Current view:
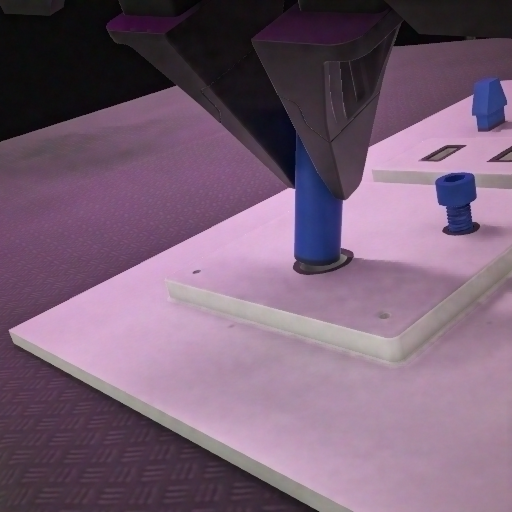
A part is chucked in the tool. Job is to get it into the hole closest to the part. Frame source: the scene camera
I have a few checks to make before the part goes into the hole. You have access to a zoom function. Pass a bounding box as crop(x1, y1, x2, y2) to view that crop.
crop(230, 150, 410, 330)
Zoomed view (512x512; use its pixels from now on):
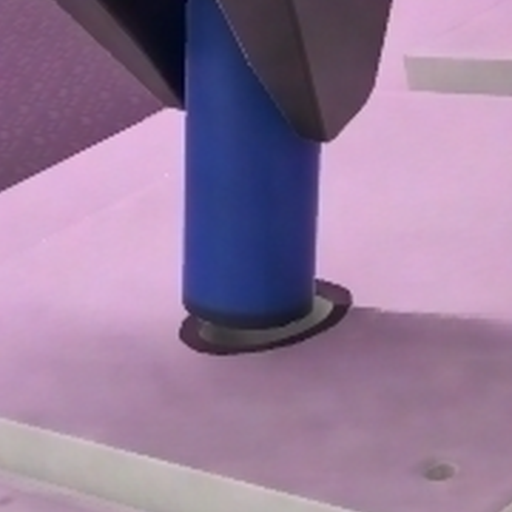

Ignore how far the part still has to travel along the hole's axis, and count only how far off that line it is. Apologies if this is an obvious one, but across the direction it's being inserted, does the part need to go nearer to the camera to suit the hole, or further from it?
further

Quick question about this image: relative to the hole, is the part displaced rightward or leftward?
It's displaced leftward.

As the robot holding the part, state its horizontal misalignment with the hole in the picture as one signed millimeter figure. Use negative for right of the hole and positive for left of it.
+1.8 mm

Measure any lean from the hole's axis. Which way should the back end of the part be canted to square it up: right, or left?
It should be canted left.

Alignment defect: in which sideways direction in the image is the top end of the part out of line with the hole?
Right
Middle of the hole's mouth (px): (264, 315)
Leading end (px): (247, 306)
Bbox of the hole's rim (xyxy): [197, 286, 333, 345]
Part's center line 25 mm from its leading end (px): (253, 109)
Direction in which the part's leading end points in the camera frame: [0.01, 0.93, 0.37]
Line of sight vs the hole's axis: 67.6°
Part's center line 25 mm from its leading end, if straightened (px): (204, 114)
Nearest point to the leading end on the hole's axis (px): (260, 295)
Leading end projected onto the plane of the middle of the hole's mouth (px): (252, 326)
